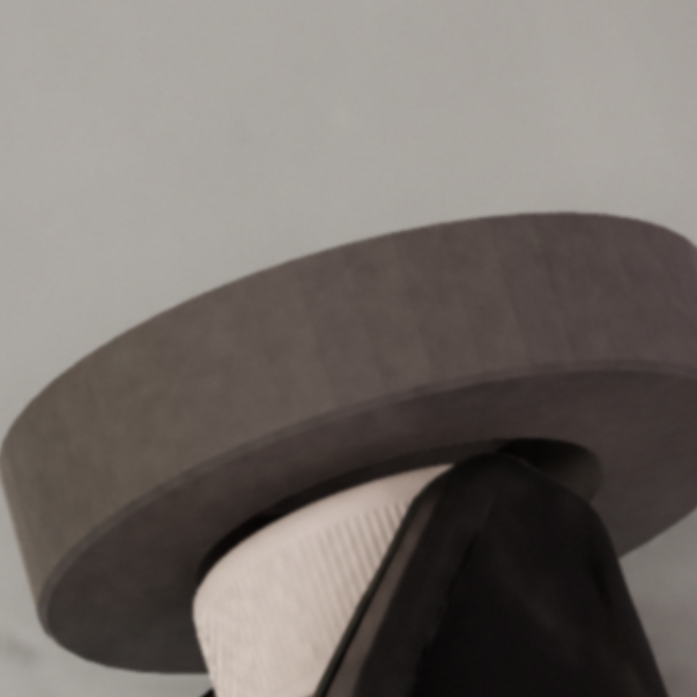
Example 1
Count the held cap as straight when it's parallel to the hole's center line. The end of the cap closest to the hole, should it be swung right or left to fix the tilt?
It should be swung right.
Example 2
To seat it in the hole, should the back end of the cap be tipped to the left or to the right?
left
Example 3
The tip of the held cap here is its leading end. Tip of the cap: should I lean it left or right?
Right.
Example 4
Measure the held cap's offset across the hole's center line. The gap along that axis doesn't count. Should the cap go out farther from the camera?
Yes
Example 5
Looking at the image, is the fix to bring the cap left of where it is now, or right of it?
The fix is to bring it right.
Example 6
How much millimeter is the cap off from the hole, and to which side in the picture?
2.4 mm to the left
